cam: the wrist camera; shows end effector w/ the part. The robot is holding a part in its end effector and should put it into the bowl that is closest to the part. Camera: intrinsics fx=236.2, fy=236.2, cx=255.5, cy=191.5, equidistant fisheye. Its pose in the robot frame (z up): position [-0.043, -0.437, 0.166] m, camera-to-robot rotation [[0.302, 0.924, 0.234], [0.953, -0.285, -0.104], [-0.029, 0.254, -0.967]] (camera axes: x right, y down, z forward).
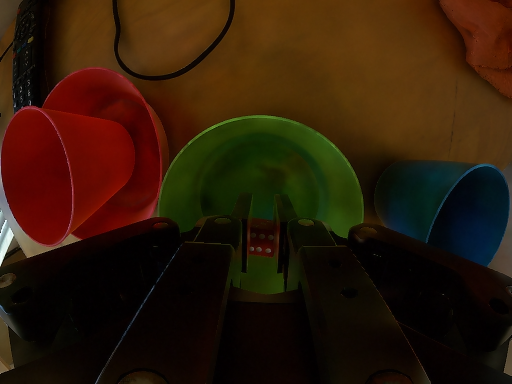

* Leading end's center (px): (260, 230)
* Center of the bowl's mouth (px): (259, 228)
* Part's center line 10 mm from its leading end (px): (259, 239)
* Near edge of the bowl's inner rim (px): (263, 117)
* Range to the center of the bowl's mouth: 12.9 cm
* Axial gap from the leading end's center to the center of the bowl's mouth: 6.8 mm
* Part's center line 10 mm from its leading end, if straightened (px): (260, 239)
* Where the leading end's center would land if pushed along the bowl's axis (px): (260, 225)

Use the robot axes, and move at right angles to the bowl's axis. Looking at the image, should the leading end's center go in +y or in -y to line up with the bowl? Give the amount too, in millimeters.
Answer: -y, 0.8 mm

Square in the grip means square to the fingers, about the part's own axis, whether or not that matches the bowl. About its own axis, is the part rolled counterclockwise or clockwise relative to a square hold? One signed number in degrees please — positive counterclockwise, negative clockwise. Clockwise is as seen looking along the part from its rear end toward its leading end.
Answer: -6

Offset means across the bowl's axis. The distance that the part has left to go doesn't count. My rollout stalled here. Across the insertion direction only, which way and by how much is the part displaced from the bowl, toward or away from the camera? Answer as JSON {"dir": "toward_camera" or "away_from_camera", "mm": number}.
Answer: {"dir": "toward_camera", "mm": 1.4}

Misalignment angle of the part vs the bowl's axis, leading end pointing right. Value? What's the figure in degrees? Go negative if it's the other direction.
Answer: 0

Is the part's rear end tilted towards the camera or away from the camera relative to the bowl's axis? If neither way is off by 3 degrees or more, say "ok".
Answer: ok

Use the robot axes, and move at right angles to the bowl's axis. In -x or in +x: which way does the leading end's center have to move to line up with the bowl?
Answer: +x

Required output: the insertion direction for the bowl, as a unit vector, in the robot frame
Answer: [0.00, 0.00, -1.00]

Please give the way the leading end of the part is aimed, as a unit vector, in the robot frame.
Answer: [0.00, 0.01, -1.00]
